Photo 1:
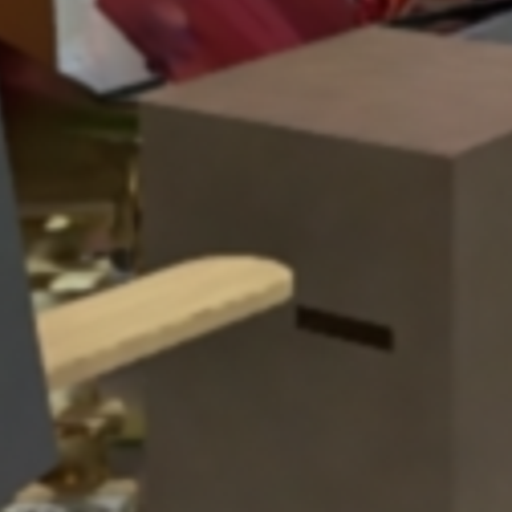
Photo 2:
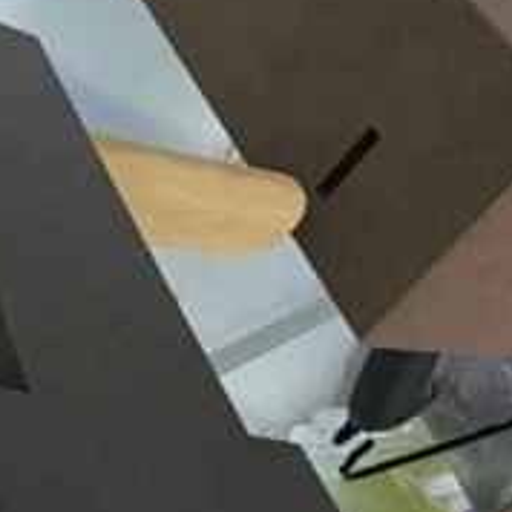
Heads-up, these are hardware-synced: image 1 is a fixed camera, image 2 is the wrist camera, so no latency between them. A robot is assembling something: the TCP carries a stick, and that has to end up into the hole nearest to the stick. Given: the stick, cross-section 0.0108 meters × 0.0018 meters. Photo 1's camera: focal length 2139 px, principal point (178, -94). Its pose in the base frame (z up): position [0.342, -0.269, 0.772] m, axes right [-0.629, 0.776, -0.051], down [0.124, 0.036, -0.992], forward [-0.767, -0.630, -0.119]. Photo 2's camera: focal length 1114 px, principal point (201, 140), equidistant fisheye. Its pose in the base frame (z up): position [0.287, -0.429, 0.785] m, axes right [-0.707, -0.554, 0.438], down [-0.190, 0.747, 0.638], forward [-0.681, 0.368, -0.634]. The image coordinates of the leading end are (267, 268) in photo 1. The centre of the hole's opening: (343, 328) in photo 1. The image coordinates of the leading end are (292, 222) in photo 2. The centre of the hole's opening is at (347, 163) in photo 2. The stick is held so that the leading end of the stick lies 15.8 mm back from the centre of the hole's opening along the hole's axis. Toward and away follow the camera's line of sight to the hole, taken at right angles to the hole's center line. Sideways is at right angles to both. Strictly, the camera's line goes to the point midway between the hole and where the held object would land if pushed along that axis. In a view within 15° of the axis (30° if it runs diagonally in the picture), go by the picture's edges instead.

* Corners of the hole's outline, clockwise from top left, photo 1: (295, 304), (393, 328), (393, 352), (295, 328)
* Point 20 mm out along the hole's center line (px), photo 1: (216, 389)
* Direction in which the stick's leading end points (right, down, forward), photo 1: [0.63, -0.09, 0.77]
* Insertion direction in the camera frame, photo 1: [0.63, -0.12, 0.77]
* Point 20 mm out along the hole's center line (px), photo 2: (239, 133)
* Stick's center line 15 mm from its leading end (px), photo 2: (198, 205)
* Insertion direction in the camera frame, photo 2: [0.71, 0.19, 0.68]
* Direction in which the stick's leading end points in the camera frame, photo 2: [0.69, 0.16, 0.70]
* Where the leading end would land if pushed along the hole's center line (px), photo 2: (375, 239)
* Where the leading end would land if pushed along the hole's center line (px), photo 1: (366, 226)
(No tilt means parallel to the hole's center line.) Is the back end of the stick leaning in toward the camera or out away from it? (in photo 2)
toward
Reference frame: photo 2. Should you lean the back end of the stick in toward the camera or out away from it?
away
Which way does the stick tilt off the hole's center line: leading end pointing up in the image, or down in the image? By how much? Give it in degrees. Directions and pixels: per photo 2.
1.4° up
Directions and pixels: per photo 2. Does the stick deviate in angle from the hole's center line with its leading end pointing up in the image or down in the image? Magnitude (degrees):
1.4° up
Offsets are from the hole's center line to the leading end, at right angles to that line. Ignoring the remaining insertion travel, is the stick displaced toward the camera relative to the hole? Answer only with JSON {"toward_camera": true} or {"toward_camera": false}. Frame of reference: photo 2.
{"toward_camera": true}
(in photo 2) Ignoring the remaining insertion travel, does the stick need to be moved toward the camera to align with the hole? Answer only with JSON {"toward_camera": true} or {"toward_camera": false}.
{"toward_camera": false}
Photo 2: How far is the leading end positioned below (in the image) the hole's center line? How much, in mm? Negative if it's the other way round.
8.3
